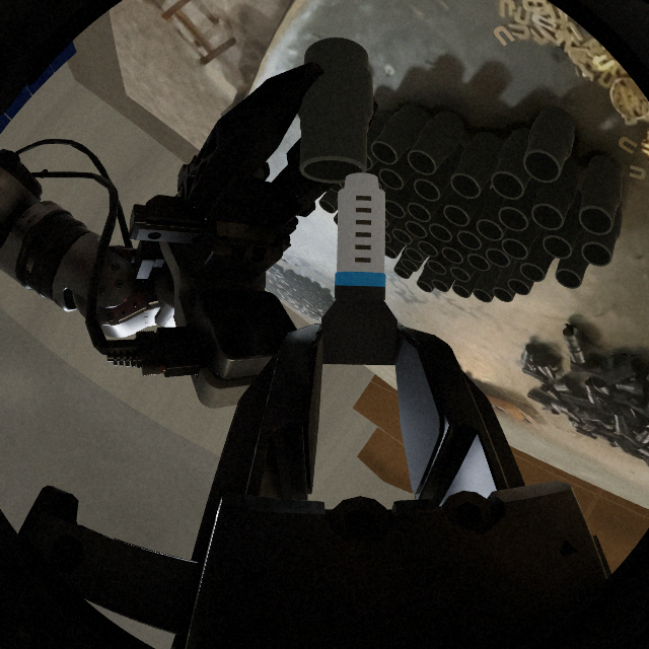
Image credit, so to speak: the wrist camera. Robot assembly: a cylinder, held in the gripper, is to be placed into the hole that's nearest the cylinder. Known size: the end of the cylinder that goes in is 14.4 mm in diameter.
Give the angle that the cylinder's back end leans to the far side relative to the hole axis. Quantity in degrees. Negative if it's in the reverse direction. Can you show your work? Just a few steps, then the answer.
If it were straight, the cylinder would be seen about 68° from end-on
It's seen about 71° from end-on
Its back end leans 71 - 68 = 3° to the far side, so its leading end points to the near side
So: 3
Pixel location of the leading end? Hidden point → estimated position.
(361,178)
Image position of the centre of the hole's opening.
(332,172)
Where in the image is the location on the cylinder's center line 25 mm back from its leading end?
(361,256)
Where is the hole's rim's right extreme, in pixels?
(362,173)
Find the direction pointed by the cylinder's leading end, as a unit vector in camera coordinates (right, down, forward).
[0.02, -0.99, -0.12]
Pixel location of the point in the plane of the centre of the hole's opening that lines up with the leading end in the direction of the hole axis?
(361,172)
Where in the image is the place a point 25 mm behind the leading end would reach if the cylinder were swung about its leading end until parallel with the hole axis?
(360,255)
